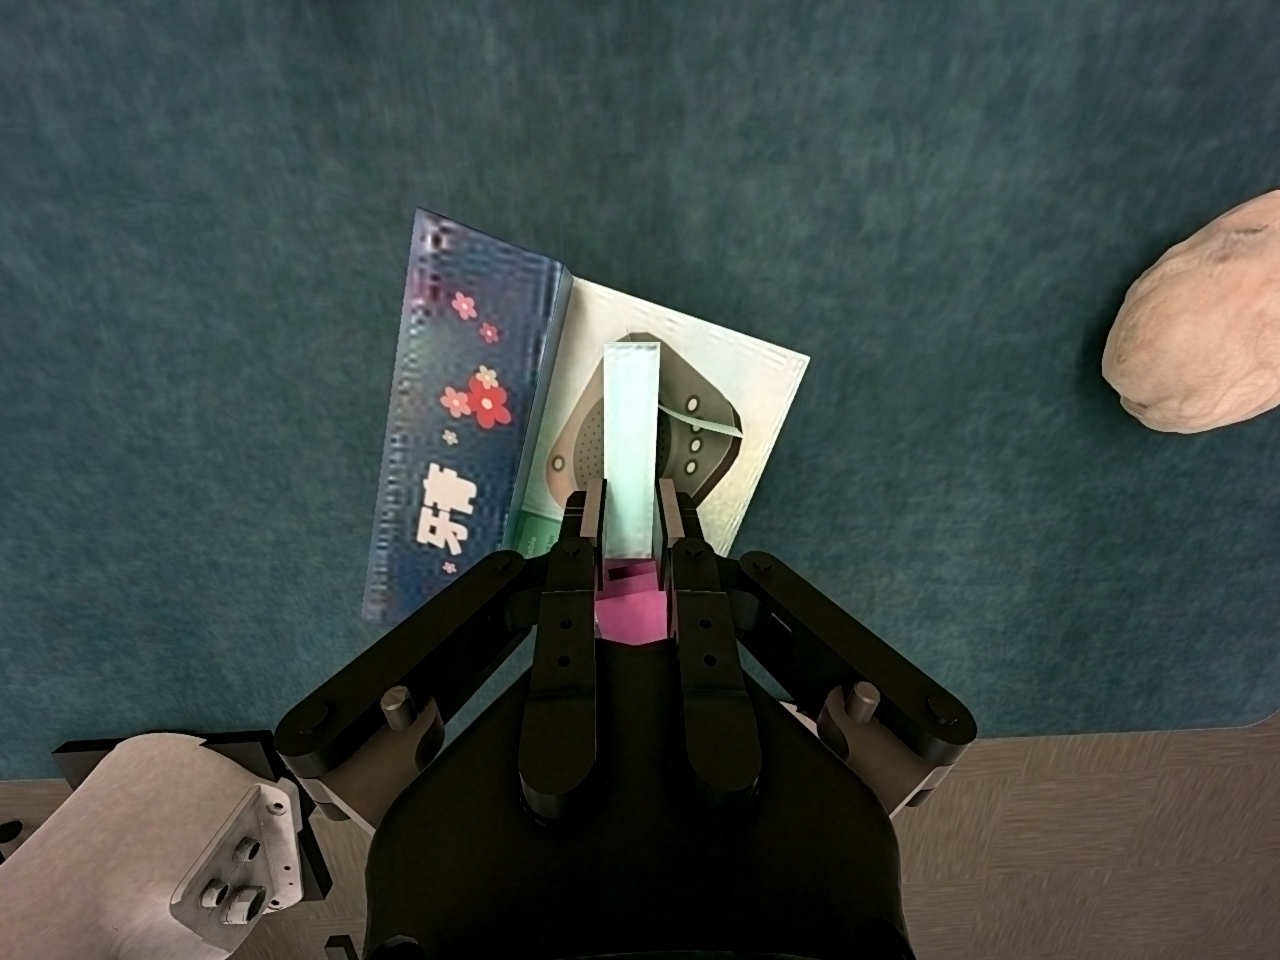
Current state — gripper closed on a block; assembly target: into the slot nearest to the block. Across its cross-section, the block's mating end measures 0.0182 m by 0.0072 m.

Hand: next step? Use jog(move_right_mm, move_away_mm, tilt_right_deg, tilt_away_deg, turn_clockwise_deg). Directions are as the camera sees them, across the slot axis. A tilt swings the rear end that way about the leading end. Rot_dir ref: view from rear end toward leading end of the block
jog(0.1, -2.1, -11, 2, -6)

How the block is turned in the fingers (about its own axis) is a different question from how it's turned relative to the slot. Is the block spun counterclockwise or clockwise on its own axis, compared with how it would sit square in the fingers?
clockwise
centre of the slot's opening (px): [632, 570]
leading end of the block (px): [628, 555]
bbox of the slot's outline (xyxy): [607, 560, 658, 581]
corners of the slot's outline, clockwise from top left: [607, 569], [656, 560], [658, 571], [607, 581]
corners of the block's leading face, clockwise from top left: [607, 549], [651, 551], [651, 560], [604, 558]
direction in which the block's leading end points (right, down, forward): [-0.02, 0.94, 0.33]
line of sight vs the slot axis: 61 deg
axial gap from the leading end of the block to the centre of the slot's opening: 5.9 mm
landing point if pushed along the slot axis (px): [631, 568]
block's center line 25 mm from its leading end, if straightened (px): [615, 496]
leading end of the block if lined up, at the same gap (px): [629, 557]
